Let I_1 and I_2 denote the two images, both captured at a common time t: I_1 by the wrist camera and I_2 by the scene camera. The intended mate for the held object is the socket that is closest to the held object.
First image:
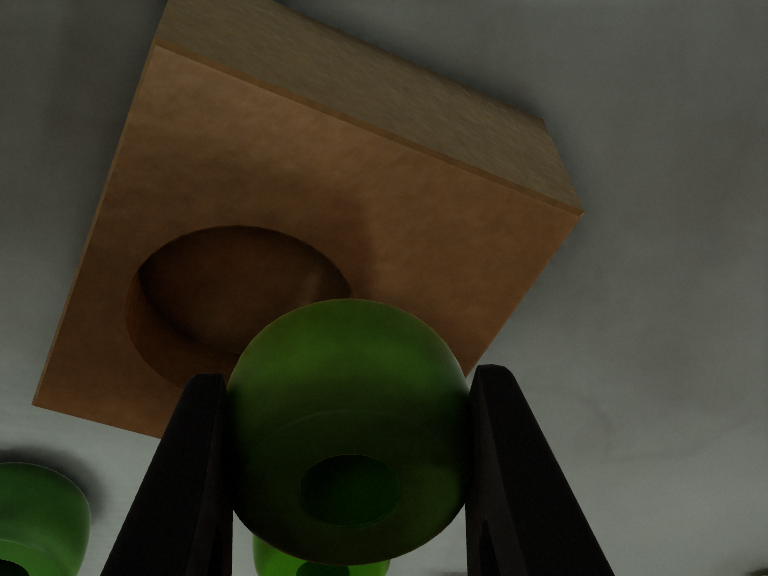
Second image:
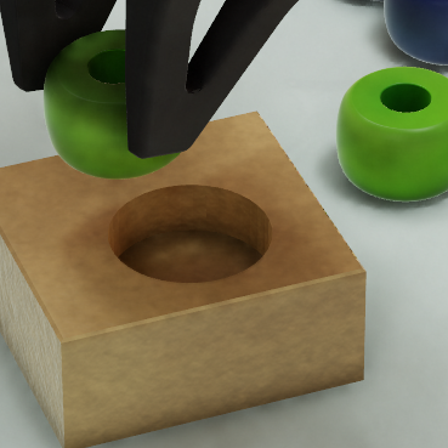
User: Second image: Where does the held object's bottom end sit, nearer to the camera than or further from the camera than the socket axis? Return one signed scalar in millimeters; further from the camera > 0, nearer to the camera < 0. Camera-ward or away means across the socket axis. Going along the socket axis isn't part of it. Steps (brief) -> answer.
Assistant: The second image: leading end at (121, 141), socket at (190, 233)
The first image: leading end at (347, 379), socket at (242, 321)
Let g be the gap along the axis, d the offset away from the second image's camera, and s the offset to the right in the second image
s ≈ -12.9 mm
In the second image it looks 17.7 mm out along the axis: 0.8 g + 0.6 d + 0.01 s = 17.7
In the first image it looks 13.2 mm across the axis (right is positive): 0.82 d - 0.58 s = 13.2
Solving: g = 17.1 mm, d = 7.0 mm
Final answer: 7.0
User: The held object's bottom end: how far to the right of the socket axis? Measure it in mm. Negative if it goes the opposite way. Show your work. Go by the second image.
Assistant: Leading end at (121, 141), socket at (190, 233)
Gap along the axis ≈ 17.0 mm
Pushed straight in, it lands at (123, 212)
Its miss has a component of 66.2 px to the left
Scale that way ≈ 5.14 px/mm
Offset = 66.2 / 5.14 = 12.9 mm
Final answer: -12.9
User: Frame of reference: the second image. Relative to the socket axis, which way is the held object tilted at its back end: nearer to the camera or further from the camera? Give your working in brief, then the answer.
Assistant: Leading end at (121, 141)
10 mm back along its center line: (118, 101)
If it were straight, that would be at (120, 99)
The difference has a component of 1.9 px nearer to the camera
At about 2.98 px/mm, that's 1.9 / 2.98 = 0.6 mm
Its back end leans asin(0.6 / 10) = 3° that way, so its leading end points further from the camera
Final answer: nearer
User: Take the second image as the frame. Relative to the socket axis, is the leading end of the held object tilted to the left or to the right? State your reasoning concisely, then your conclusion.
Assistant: Leading end at (121, 141)
10 mm back along its center line: (118, 101)
If it were straight, that would be at (120, 99)
The difference has a component of 2.2 px to the left
At about 5.24 px/mm, that's 2.2 / 5.24 = 0.4 mm
Its back end leans asin(0.4 / 10) = 2° that way, so its leading end points to the right
Final answer: right
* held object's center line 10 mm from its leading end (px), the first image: (348, 436)
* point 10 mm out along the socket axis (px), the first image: (237, 370)
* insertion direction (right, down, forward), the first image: [-0.06, -0.61, 0.79]
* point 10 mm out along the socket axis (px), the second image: (189, 191)
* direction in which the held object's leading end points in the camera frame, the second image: [0.06, 0.76, 0.65]
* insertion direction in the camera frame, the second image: [0.02, 0.80, 0.60]
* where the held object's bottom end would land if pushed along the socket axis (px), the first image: (343, 294)
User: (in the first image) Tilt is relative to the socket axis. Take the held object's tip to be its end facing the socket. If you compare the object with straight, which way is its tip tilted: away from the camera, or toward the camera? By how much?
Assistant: Away from the camera, 4 degrees
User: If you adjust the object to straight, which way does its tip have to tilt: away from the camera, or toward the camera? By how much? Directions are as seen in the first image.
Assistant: Toward the camera, 4 degrees
